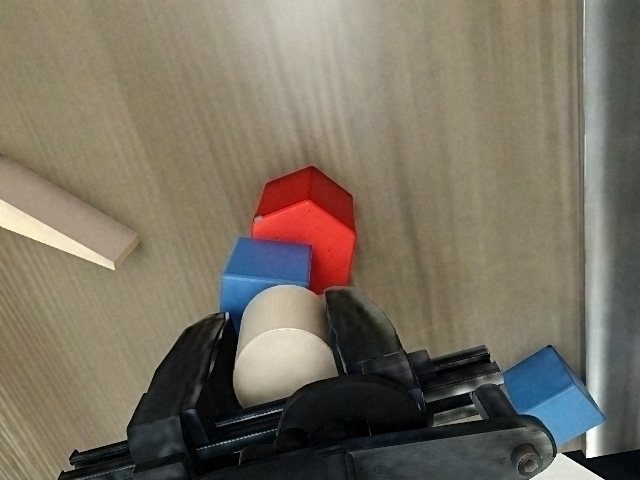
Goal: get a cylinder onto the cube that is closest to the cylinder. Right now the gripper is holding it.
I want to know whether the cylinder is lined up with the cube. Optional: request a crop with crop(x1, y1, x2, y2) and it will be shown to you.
crop(230, 220, 470, 460)
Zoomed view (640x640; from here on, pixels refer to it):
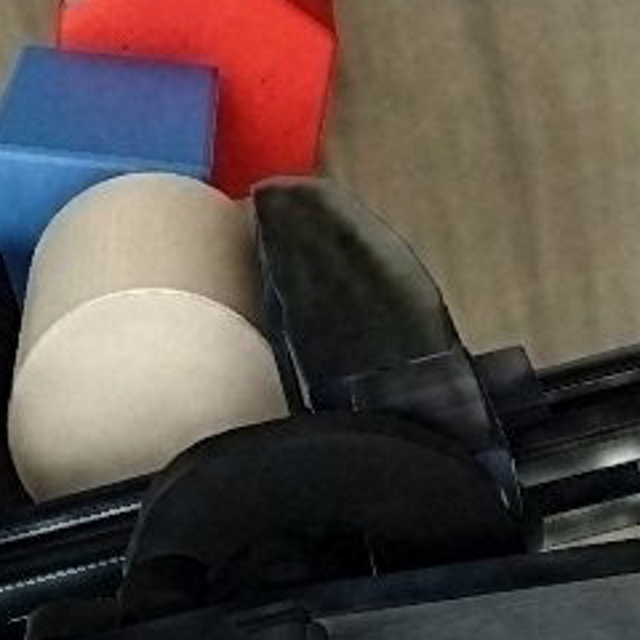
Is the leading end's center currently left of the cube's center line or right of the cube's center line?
Right
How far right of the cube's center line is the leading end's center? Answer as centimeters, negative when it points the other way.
+0.83
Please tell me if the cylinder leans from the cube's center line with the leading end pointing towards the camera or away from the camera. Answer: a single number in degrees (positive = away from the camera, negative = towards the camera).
+8.2
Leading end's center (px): (149, 285)
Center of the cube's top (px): (83, 265)
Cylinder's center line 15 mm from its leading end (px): (148, 351)
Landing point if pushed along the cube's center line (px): (151, 269)
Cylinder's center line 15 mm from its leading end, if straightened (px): (136, 366)
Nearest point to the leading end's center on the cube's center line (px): (79, 281)
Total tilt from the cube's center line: 8.9°
